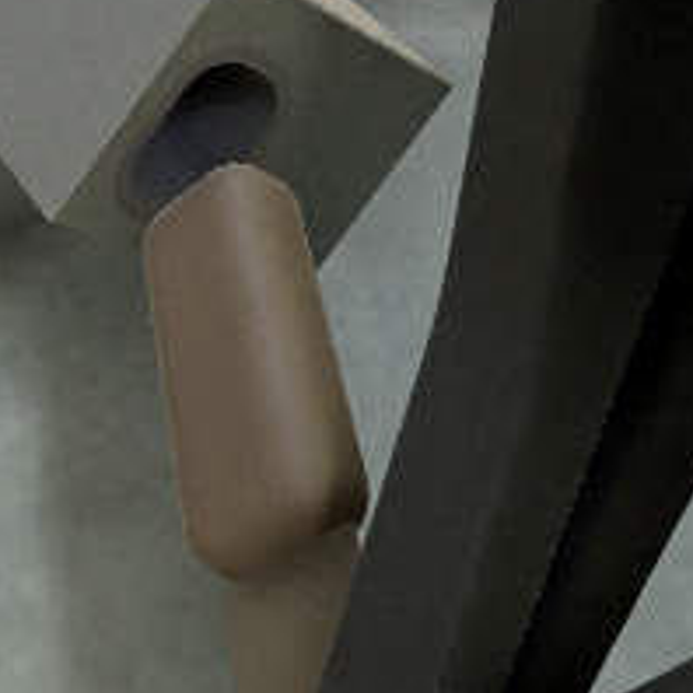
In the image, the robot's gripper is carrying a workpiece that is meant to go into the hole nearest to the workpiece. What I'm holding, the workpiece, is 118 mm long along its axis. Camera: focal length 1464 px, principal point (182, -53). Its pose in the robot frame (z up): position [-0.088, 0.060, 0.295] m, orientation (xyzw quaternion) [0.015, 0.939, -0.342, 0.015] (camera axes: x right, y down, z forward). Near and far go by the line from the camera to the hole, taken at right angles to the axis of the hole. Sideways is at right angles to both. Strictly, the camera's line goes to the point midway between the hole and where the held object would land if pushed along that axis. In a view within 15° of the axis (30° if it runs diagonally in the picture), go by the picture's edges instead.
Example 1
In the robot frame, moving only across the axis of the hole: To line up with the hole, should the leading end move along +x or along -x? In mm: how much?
2.7 mm -x
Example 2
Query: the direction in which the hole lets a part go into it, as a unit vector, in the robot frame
[0.50, -0.83, -0.26]
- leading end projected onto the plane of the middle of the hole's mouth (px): (174, 153)
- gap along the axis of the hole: 7.0 mm
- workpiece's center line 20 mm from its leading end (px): (253, 399)
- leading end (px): (214, 197)
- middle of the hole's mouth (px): (204, 139)
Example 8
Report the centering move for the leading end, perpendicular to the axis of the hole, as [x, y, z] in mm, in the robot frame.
[-2.7, -1.6, -0.3]
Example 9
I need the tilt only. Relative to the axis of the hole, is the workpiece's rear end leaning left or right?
left
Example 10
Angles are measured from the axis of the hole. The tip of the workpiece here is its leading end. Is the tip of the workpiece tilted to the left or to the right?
The tip is tilted to the right.
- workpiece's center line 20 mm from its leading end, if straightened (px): (347, 346)
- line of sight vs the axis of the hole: 48°
